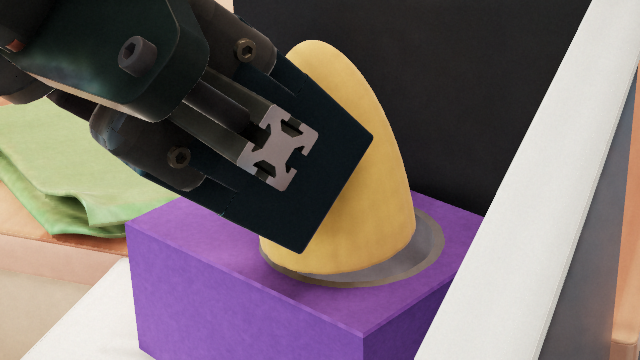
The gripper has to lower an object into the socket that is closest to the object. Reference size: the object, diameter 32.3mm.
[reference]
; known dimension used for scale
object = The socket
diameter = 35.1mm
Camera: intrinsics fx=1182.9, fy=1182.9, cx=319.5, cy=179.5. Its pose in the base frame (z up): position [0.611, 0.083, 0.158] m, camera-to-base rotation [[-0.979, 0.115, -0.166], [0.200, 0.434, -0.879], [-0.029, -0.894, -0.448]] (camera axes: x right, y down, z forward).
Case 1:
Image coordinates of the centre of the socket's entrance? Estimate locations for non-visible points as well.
(351, 238)
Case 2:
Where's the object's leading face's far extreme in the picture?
(337, 193)
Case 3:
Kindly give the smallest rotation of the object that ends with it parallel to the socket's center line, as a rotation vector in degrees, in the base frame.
[2, -6, 0]
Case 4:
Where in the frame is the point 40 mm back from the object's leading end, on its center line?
(313, 56)
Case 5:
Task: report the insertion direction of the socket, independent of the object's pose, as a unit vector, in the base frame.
[0.00, 0.00, -1.00]
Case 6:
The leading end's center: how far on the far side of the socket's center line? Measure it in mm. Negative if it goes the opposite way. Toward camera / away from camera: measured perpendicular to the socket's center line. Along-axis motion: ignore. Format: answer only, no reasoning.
-3.9
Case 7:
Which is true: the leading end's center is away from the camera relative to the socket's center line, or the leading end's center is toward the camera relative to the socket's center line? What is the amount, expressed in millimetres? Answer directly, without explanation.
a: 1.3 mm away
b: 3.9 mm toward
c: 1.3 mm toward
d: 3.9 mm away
b
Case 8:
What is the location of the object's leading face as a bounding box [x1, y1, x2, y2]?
[261, 192, 415, 276]
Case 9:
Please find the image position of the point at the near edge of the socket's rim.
(352, 282)
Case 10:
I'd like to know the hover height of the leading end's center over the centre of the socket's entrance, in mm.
3.8 mm
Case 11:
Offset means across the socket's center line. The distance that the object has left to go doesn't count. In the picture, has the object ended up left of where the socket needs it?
Yes
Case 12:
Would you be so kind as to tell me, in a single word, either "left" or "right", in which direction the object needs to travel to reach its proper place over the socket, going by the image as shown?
right
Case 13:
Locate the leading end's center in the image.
(337, 232)
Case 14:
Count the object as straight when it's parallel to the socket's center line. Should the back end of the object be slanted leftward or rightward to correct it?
It should be slanted rightward.
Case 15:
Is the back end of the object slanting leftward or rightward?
It slants leftward.
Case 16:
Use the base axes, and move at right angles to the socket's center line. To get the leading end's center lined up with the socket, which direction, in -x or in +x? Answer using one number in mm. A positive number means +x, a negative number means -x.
-3.5
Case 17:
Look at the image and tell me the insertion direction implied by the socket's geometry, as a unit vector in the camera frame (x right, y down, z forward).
[0.03, 0.89, 0.45]
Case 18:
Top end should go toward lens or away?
away
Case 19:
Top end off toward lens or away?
toward
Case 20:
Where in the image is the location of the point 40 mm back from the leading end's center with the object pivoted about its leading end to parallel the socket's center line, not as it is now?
(333, 50)
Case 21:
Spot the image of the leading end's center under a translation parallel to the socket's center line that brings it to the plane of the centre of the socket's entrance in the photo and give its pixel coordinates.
(338, 247)
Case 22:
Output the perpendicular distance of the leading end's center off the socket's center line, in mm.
4.8 mm
